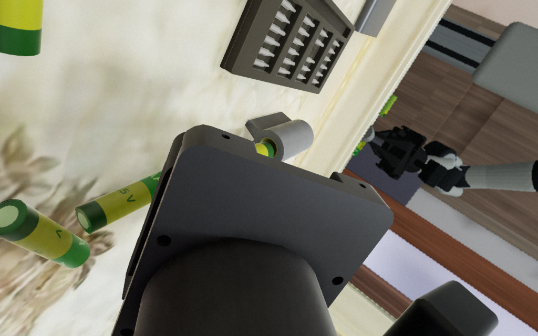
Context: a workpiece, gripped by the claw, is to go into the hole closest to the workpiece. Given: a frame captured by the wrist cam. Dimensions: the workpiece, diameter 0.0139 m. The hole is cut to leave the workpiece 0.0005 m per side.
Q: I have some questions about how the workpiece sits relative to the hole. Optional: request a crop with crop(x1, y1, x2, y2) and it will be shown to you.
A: crop(220, 90, 320, 190)
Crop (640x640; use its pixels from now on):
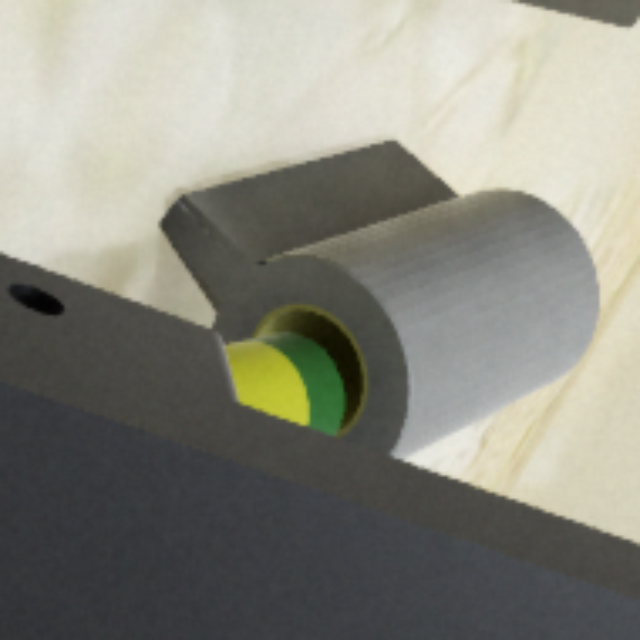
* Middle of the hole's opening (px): (306,374)
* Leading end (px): (292,395)
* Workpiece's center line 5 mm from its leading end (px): (266,402)
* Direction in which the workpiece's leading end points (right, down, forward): [0.54, -0.19, 0.82]
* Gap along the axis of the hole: 6 mm
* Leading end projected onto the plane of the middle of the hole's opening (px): (323,381)
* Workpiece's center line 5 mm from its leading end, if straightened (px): (267,406)
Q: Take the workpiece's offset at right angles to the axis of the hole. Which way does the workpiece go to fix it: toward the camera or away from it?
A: Away from the camera, 2 mm.
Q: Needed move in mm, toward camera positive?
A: -2 mm
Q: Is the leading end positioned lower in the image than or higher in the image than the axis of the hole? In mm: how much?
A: 2 mm lower
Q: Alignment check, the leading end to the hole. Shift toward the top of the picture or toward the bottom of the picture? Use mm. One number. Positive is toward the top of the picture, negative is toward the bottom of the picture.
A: +2
